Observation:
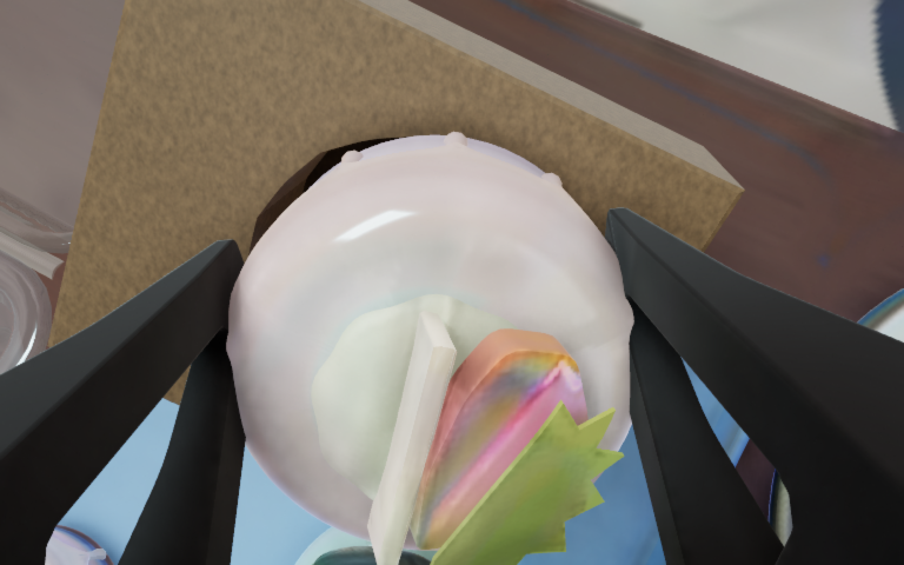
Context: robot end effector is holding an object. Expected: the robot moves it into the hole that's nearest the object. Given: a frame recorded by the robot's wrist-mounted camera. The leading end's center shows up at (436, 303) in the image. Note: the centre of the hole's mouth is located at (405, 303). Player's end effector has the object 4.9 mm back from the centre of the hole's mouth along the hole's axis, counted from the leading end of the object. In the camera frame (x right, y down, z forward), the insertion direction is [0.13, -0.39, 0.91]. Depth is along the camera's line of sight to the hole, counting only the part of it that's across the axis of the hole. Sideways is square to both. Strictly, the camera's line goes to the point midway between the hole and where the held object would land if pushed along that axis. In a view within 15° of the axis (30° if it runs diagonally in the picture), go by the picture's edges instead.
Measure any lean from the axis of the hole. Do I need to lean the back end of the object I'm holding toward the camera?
No.
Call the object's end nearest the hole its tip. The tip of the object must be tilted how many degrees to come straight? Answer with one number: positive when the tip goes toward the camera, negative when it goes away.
+5.2°
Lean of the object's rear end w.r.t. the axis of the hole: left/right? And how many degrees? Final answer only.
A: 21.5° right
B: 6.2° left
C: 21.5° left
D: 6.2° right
D
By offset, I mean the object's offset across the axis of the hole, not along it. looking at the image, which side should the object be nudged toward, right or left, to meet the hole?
left
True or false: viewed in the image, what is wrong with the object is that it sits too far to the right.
True
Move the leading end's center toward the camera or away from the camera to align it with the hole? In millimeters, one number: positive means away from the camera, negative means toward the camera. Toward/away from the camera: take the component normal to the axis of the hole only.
+4.8
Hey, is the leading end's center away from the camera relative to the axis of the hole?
No
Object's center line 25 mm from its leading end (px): (434, 361)
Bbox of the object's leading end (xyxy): [268, 135, 604, 446]
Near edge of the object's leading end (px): (500, 144)
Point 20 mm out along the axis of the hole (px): (385, 348)
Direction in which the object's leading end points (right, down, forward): [-0.01, -0.35, 0.94]
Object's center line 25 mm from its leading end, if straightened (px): (414, 366)
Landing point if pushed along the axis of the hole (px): (439, 293)
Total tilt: 8.1°
